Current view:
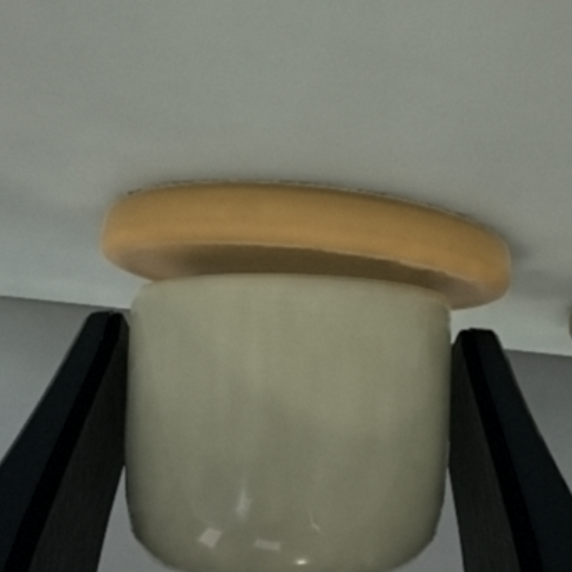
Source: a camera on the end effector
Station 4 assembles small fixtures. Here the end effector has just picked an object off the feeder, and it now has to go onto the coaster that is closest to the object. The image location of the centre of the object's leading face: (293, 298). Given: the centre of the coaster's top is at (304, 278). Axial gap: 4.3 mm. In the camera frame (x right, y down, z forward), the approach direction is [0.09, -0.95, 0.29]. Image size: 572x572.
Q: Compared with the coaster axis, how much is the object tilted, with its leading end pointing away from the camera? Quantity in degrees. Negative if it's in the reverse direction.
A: 0
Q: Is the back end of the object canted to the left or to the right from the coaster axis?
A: Right
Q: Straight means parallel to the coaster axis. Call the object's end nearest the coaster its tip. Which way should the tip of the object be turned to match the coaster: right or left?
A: Right
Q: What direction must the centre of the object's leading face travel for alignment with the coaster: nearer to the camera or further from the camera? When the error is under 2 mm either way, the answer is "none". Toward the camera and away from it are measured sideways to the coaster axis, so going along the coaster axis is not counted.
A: Further
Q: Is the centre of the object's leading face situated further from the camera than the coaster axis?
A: No
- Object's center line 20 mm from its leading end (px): (288, 416)
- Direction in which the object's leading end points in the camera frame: [0.03, -0.96, 0.29]
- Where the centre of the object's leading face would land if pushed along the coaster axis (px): (295, 275)
